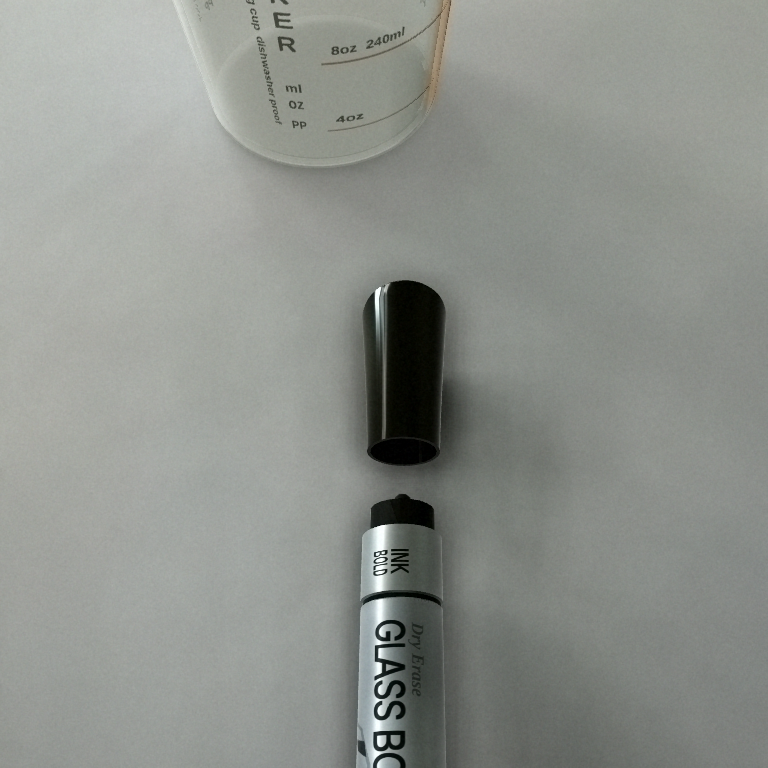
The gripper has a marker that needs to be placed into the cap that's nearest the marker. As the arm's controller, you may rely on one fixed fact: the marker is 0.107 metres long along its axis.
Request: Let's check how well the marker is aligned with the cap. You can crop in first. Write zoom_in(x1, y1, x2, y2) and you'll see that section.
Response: zoom_in(260, 340, 660, 740)
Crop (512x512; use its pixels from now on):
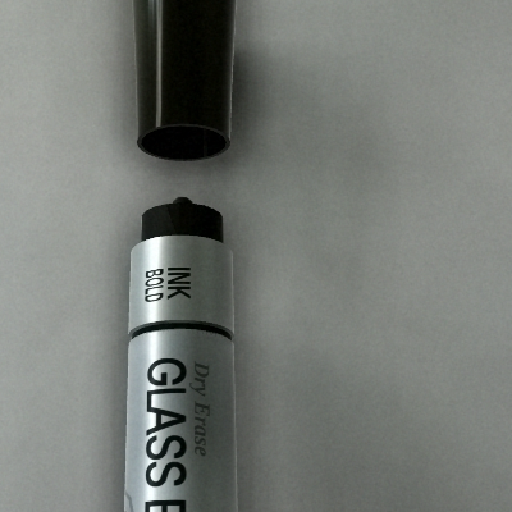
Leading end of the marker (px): (182,197)
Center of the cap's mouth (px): (183,143)
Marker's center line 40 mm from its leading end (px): (181,453)
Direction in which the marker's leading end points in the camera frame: [0.01, -0.86, 0.52]
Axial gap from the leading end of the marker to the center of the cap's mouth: 12 mm
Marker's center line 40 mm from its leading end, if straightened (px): (180,456)
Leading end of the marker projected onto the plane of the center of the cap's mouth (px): (182,132)
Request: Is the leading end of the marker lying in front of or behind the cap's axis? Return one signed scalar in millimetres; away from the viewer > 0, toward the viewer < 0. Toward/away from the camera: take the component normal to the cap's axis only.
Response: -5
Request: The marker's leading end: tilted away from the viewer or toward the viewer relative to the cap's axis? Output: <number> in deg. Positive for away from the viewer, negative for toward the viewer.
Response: 3.4
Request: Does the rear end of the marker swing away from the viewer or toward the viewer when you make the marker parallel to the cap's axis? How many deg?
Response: Away, 3.4°
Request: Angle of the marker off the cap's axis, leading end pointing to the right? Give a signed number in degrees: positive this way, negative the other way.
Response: -0.1
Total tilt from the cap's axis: 3.4°
